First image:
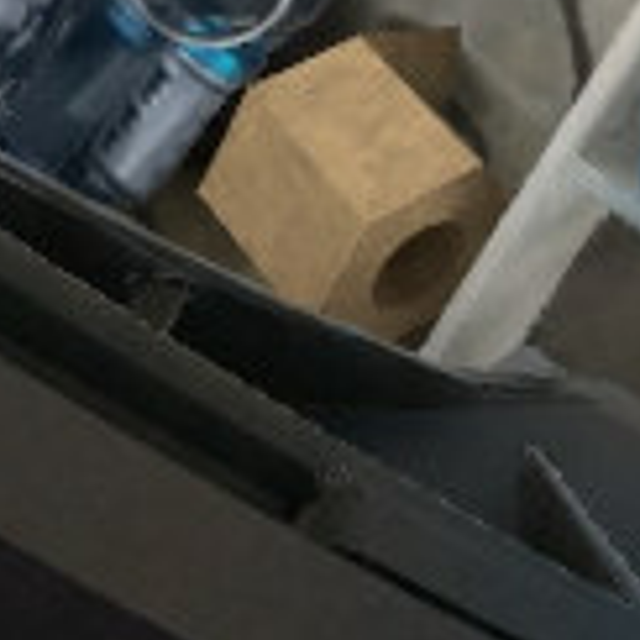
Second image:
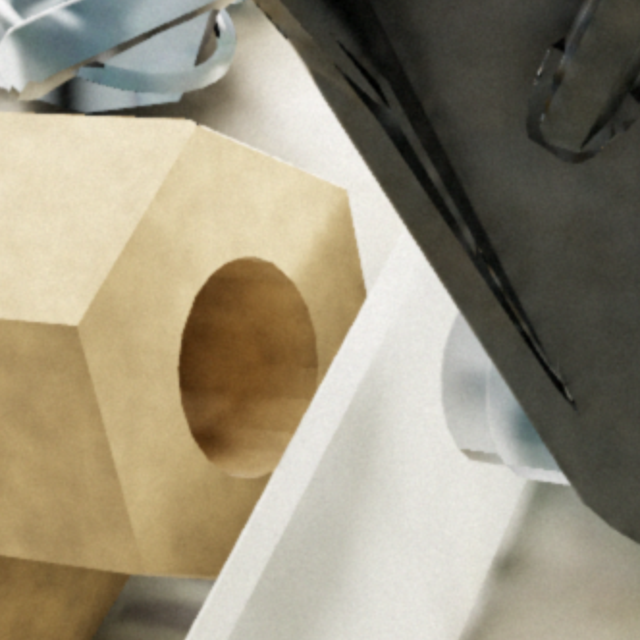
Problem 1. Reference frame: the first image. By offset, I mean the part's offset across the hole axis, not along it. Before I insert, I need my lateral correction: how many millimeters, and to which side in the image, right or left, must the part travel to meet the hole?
1.9 mm, right
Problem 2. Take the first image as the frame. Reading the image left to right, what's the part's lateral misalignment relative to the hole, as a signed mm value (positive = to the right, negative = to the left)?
-1.9 mm
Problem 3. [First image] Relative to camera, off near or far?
Near
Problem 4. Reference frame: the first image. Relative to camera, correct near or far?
Far
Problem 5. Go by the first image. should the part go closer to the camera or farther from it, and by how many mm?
farther from the camera, 2.0 mm
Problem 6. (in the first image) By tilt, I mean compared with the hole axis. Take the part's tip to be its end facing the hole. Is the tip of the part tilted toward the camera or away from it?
toward
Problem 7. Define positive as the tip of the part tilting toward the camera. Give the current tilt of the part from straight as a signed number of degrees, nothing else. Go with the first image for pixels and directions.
2
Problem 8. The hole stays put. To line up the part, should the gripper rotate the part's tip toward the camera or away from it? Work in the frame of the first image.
Rotate the tip 2° away from the camera.
